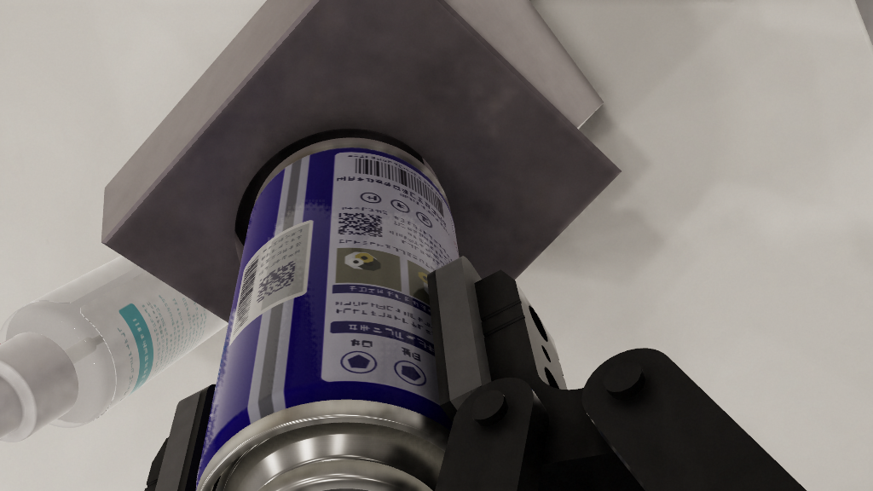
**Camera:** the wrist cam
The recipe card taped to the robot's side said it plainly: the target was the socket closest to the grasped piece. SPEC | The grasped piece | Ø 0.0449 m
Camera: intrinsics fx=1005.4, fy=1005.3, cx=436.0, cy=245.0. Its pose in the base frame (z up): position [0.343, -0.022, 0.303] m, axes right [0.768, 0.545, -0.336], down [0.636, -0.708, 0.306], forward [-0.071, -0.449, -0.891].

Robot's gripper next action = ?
Swing the grasped piece's rear end 12° right, pivoting on its leading end. Shift the grasped piece 2.1 mm left and 3.7 mm to the far side. Then slide it straight in.
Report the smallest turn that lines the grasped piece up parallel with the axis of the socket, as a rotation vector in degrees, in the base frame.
[-8, 8, 3]
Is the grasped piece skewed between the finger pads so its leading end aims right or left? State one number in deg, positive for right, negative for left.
0
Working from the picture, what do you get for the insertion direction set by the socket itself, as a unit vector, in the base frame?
[-0.55, -0.20, -0.81]
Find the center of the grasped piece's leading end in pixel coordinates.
(352, 227)
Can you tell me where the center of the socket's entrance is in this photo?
(343, 229)
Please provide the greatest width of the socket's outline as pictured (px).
215
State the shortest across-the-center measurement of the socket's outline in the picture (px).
188
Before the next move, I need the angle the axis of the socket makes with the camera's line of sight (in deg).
28
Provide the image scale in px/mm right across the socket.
4.3
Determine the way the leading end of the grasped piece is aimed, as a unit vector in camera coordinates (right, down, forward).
[-0.06, -0.51, 0.86]
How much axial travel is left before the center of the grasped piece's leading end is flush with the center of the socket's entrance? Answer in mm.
7.6 mm
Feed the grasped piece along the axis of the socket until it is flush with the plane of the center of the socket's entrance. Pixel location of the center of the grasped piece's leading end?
(346, 213)
